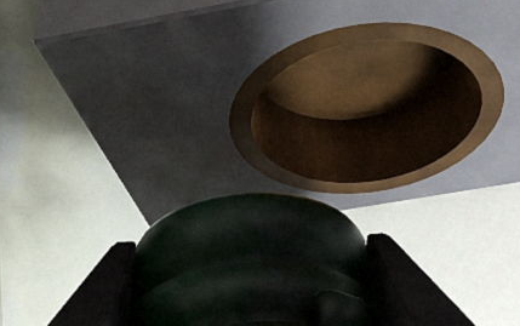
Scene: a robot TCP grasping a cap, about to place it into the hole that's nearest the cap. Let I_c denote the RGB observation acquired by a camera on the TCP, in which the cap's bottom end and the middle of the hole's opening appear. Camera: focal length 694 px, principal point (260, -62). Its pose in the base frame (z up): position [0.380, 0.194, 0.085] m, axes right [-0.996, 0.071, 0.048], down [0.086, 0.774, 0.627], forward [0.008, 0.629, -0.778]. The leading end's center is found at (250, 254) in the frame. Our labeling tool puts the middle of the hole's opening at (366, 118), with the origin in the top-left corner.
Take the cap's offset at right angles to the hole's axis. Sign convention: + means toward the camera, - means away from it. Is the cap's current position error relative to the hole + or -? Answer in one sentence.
The error is -.

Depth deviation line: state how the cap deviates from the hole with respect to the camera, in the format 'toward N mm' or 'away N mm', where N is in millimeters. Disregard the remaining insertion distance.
away 10 mm

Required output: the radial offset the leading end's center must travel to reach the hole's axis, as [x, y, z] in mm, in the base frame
[-19.5, -11.1, 0.0]

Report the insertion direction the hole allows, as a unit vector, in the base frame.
[0.00, 0.00, -1.00]

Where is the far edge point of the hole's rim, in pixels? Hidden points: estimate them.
(367, 182)

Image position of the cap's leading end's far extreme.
(262, 305)

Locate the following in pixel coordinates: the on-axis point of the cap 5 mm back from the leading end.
(251, 288)

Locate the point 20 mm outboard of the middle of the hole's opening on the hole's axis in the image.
(391, 243)

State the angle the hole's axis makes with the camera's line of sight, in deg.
54

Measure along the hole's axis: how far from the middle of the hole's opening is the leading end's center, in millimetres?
14 mm

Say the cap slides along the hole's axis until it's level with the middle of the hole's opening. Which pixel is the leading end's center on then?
(247, 169)
